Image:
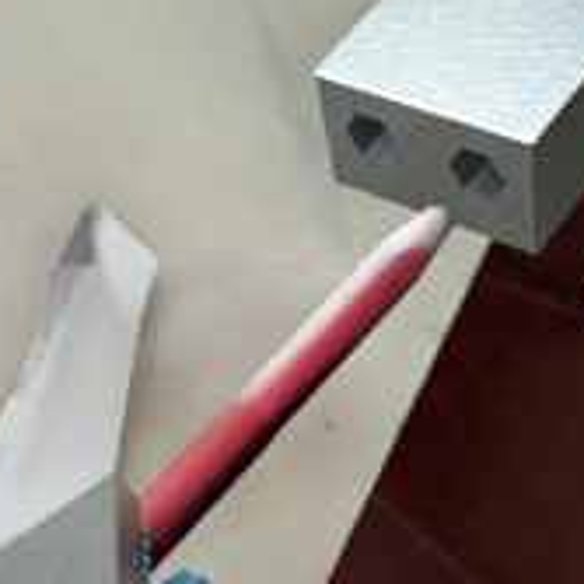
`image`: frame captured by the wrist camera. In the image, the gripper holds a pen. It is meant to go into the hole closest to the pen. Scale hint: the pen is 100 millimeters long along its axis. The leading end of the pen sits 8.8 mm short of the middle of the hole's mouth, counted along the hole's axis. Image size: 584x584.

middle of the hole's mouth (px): [476, 174]
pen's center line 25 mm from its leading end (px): [356, 309]
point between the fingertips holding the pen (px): [108, 583]
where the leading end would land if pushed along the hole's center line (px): [478, 174]
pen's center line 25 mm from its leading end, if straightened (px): [364, 313]
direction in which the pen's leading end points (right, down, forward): [0.65, -0.69, 0.31]
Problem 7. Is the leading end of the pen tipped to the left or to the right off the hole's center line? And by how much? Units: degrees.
3.2° right
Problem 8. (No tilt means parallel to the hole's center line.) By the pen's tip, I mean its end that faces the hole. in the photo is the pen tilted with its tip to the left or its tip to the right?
right
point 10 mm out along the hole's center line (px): [444, 213]
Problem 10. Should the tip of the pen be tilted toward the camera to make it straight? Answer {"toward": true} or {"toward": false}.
{"toward": false}
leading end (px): [449, 209]
